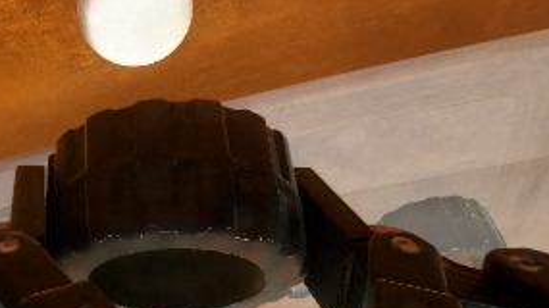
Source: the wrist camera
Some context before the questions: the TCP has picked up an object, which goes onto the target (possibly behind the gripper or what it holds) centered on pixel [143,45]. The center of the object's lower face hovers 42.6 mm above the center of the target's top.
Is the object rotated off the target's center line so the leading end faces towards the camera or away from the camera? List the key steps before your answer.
If it were straight, the object would be seen about 54° from end-on
It's seen about 59° from end-on
Its back end leans 59 - 54 = 5° away from the camera, so its leading end points towards the camera
=> towards
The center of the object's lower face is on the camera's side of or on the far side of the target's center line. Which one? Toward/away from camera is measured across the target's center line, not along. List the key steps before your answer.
Leading end at (165, 165), target at (143, 45)
Gap along the axis ≈ 42.6 mm
Pushed straight on, it lands at (137, 55)
Its miss has a component of 8.0 px away from the camera
Scale that way ≈ 2.39 px/mm
Offset = 8.0 / 2.39 = 3.3 mm
=> far side
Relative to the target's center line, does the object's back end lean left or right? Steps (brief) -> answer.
Leading end at (165, 165)
30 mm back along its center line: (174, 277)
If it were straight, that would be at (191, 269)
The difference has a component of 19.3 px left
At about 4.41 px/mm, that's 19.3 / 4.41 = 4.4 mm
Its back end leans asin(4.4 / 30) = 8° that way, so its leading end points right
=> left
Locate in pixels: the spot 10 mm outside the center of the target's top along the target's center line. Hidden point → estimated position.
(149, 68)
